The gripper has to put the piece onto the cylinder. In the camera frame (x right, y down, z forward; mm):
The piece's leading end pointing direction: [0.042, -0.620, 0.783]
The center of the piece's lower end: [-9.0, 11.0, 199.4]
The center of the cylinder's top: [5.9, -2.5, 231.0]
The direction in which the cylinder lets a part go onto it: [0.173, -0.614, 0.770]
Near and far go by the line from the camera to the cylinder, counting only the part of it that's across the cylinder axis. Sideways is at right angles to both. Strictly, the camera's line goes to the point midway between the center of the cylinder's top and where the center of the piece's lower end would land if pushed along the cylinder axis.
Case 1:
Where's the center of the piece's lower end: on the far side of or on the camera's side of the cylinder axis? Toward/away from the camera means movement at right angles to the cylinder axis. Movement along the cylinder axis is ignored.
Camera's side

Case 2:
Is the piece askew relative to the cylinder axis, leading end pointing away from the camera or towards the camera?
Away

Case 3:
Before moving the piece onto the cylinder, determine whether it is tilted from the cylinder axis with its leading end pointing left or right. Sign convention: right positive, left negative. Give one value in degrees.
-7

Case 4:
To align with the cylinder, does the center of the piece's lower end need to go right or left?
Right
